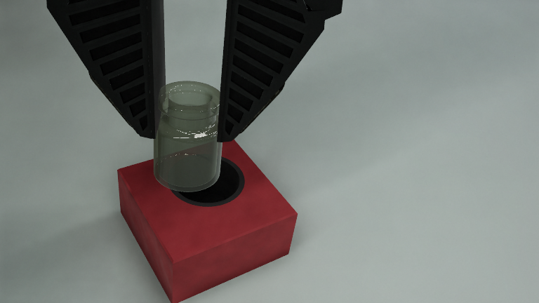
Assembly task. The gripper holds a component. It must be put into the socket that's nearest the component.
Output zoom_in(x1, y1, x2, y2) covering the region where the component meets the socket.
zoom_in(120, 90, 300, 270)
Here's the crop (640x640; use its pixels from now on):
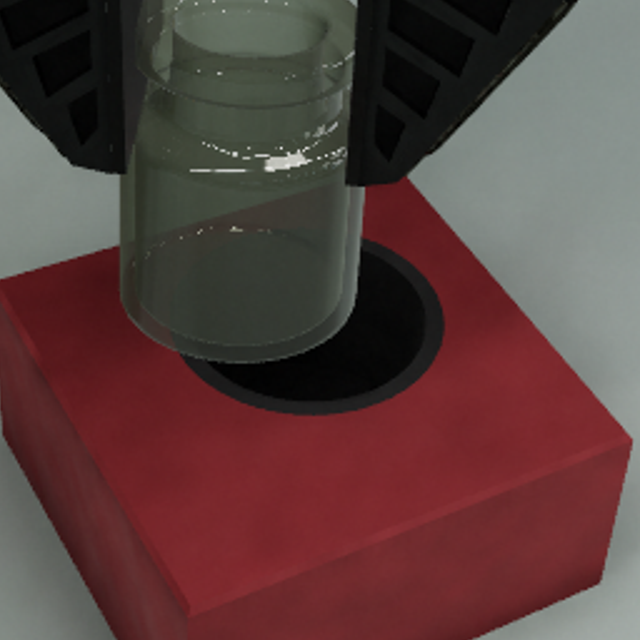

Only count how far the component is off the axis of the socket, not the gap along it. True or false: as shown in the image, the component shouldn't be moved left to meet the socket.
True

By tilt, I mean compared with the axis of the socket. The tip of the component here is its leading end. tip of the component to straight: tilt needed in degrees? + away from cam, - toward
+7°

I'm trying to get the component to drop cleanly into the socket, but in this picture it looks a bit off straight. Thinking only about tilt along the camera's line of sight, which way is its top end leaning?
Away from the camera

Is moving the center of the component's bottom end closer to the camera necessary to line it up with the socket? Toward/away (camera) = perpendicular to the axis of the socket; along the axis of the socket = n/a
no

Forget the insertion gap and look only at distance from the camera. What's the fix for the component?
Move it away from the camera.

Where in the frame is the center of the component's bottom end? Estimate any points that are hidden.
[238, 294]

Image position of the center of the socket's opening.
[308, 316]

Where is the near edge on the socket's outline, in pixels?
[305, 401]

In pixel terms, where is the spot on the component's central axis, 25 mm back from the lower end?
[248, 57]

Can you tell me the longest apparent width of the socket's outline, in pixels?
239 px

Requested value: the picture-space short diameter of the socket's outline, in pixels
162 px

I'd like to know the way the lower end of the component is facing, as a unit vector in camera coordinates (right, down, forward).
[-0.12, 0.83, 0.54]

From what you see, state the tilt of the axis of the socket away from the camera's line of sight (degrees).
47°

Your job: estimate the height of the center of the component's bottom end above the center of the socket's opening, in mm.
4 mm

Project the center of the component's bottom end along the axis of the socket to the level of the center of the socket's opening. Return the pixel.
[237, 325]
